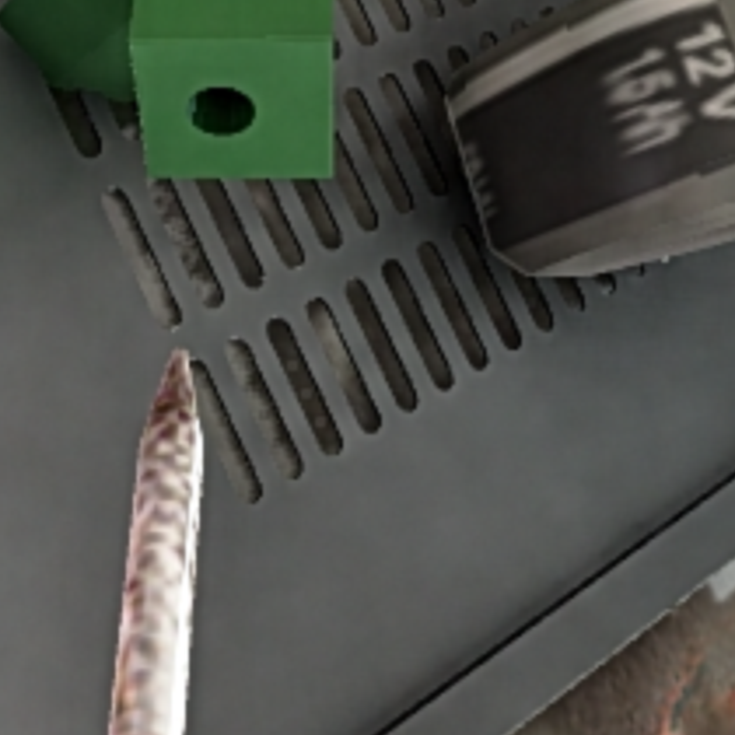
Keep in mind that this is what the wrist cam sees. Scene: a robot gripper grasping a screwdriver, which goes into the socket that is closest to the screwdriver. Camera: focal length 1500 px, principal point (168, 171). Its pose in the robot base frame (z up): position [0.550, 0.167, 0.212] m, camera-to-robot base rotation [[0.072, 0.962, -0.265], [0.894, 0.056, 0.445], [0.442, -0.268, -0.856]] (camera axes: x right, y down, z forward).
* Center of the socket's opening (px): (220, 111)
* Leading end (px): (179, 353)
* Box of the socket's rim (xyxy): [186, 87, 255, 135]
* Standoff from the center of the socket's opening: 26.7 mm
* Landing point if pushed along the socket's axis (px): (199, 113)
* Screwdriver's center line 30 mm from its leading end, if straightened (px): (149, 722)
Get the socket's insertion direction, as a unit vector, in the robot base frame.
[-0.89, 0.32, -0.33]
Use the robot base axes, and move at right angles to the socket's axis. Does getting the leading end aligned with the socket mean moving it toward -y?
No
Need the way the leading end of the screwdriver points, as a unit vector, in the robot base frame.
[-0.83, 0.36, -0.42]
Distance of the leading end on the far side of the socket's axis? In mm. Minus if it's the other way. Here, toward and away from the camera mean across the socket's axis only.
0.5
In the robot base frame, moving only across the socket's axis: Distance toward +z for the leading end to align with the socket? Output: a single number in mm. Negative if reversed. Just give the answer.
1.2
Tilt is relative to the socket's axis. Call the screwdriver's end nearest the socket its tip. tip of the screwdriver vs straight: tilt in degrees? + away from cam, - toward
+7°
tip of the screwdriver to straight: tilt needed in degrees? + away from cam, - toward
-7°
